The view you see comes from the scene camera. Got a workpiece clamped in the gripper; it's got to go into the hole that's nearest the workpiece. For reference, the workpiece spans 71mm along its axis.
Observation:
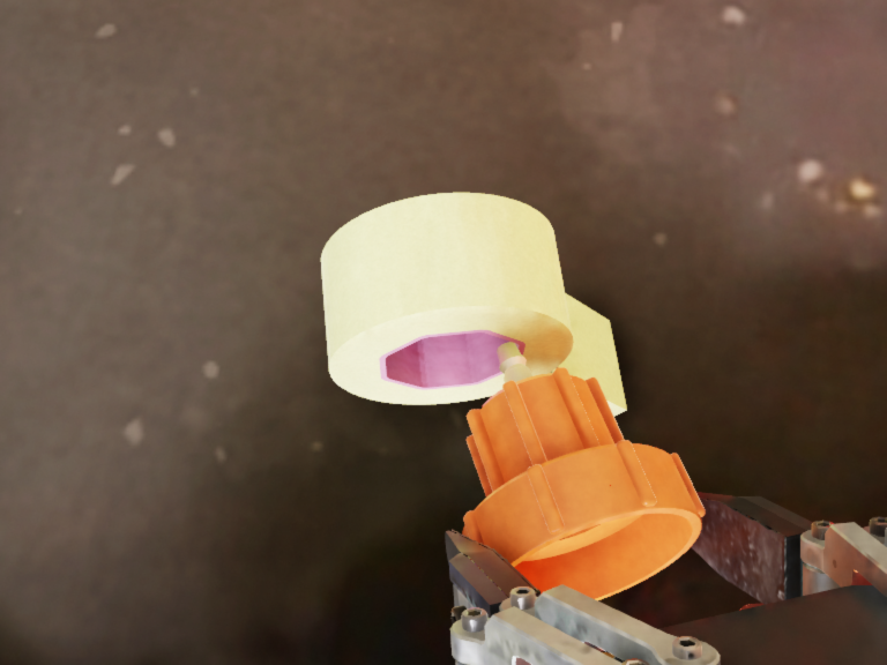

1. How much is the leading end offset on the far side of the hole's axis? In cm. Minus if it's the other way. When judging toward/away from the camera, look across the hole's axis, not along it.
-1.21

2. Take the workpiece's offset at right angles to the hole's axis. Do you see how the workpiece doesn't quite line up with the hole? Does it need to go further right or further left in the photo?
It needs to go further left.

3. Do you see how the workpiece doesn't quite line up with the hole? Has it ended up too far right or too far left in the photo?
It's ended up too far right.

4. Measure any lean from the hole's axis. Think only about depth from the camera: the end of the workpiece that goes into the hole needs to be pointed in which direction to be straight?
Toward the camera

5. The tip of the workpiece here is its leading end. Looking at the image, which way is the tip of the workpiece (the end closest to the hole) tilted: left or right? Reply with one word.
left

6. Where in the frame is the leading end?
(506, 348)

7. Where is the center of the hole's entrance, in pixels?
(451, 361)

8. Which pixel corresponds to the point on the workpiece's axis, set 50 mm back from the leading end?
(565, 495)

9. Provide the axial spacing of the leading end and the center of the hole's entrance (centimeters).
0.30 cm

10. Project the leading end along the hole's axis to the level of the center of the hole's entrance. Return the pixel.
(504, 338)

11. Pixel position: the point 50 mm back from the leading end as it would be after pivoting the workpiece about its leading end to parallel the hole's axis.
(531, 513)
